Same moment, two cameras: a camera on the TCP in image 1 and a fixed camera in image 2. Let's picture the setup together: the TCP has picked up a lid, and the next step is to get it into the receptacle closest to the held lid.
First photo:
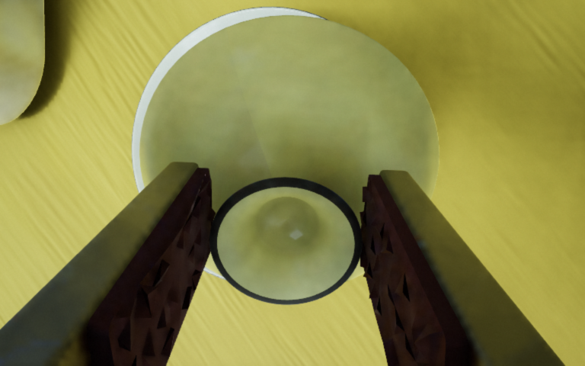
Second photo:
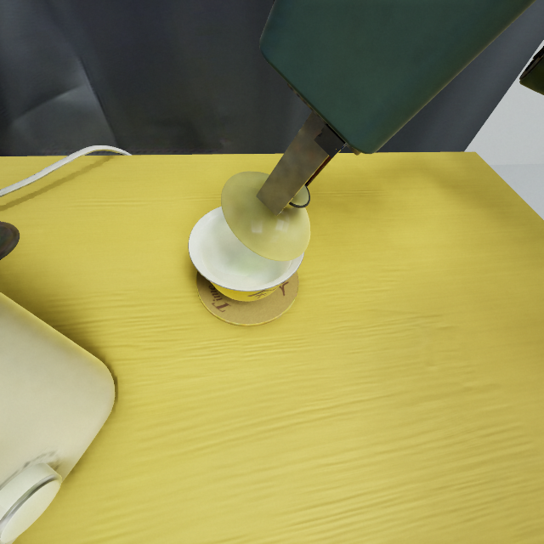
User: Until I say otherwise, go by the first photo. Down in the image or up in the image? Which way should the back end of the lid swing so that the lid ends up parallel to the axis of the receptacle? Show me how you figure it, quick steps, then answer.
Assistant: Leading end at [289, 175]
30 mm back along its center line: [285, 244]
If it were straight, that would be at [264, 171]
The difference has a component of 74.6 px down in the image
At about 5.57 px/mm, that's 74.6 / 5.57 = 13.4 mm
Its back end leans asin(13.4 / 30) = 27° that way, so its leading end points up in the image
So: up

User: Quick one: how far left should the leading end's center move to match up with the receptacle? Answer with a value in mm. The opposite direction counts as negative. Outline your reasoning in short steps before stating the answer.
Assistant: Leading end at [289, 175], receptacle at [261, 146]
Gap along the axis ≈ 23.2 mm
Pushed straight in, it lands at [299, 176]
Its miss has a component of 38.4 px right
Scale that way ≈ 3.08 px/mm
Offset = 38.4 / 3.08 = 12.5 mm
So: 12.5

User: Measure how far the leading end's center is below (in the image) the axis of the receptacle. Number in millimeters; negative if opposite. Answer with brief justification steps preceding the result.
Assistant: Leading end at [289, 175], receptacle at [261, 146]
Gap along the axis ≈ 23.2 mm
Pushed straight in, it lands at [299, 176]
Its miss has a component of 30.6 px down in the image
Scale that way ≈ 3.13 px/mm
Offset = 30.6 / 3.13 = 9.8 mm
So: 9.8

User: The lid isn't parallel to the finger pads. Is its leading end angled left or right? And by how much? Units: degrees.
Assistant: 0°

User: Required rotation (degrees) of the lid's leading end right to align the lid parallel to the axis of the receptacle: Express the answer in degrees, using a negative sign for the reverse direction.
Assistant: 6

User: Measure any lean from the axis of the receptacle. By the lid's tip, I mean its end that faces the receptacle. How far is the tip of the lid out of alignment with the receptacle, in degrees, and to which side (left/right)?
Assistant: 6 degrees, left
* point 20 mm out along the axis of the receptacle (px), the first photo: [245, 139]
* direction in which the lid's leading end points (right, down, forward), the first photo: [0.01, -0.45, 0.90]
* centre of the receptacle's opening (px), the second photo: [247, 241]
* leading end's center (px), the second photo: [268, 215]
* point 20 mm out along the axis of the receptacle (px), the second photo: [248, 223]
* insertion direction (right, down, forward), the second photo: [-0.09, 0.57, 0.82]
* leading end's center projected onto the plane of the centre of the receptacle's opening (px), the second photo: [266, 236]

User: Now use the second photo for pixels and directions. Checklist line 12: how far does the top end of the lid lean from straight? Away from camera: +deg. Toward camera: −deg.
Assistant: -7°

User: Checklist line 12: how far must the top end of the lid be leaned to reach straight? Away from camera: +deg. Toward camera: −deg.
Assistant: 7°
